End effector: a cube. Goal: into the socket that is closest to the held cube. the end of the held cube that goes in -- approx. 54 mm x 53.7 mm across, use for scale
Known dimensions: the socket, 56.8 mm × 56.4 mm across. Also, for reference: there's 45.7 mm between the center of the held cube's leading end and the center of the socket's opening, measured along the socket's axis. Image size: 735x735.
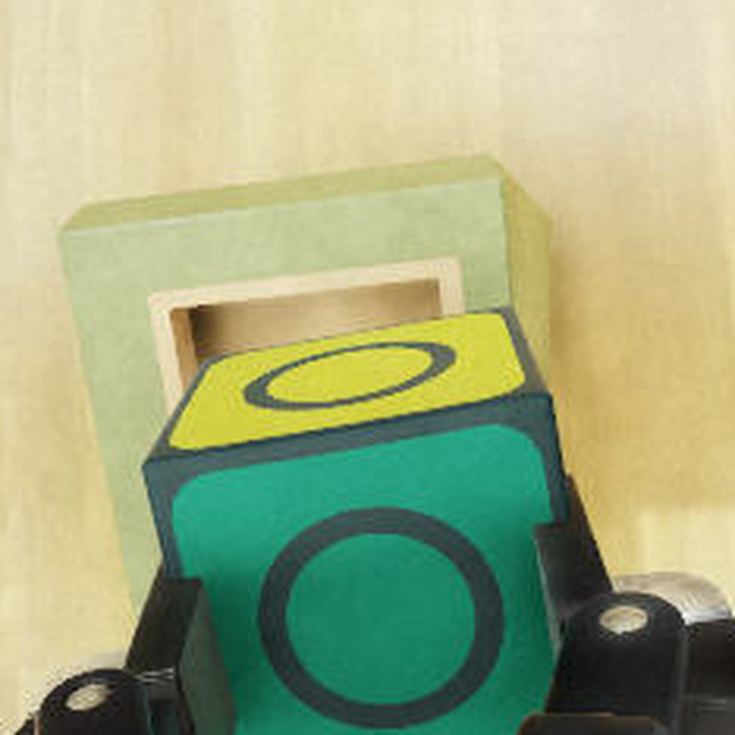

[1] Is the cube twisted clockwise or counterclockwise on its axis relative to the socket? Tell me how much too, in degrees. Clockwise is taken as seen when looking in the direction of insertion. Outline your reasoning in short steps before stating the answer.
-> Across its leading end, its midline runs from (233, 501) to (540, 452)
Matched to the socket, that would run from (232, 491) to (541, 462)
So it's rolled about 4° counterclockwise
Answer: 4° counterclockwise

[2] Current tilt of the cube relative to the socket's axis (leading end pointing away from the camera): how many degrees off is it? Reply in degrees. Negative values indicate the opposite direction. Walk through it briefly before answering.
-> Leading end at (384, 477)
50 mm back along its center line: (377, 604)
If it were straight, that would be at (390, 635)
The difference has a component of 30.0 px closer to the camera
At about 6.5 px/mm, that's 30.0 / 6.5 = 4.6 mm
Its rear end leans asin(4.6 / 50) = 5° that way, so its leading end points farther from the camera
Answer: 5

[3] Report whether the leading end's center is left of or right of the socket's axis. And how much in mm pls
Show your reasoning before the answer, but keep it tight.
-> Leading end at (384, 477), socket at (321, 419)
Gap along the axis ≈ 45.7 mm
Pushed straight in, it lands at (381, 383)
Its miss has a component of 58.5 px right
Scale that way ≈ 4.76 px/mm
Offset = 58.5 / 4.76 = 12.3 mm
Answer: 12.3 mm right

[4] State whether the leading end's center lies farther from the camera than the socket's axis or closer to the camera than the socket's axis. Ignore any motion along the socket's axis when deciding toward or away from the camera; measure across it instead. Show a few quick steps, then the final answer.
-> Leading end at (384, 477), socket at (321, 419)
Gap along the axis ≈ 45.7 mm
Pushed straight in, it lands at (381, 383)
Its miss has a component of 37.6 px closer to the camera
Scale that way ≈ 4.43 px/mm
Offset = 37.6 / 4.43 = 8.5 mm
Answer: Closer
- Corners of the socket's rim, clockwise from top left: (167, 308), (442, 276), (468, 525), (210, 551)
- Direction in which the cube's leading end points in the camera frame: [0.09, -0.23, 0.97]
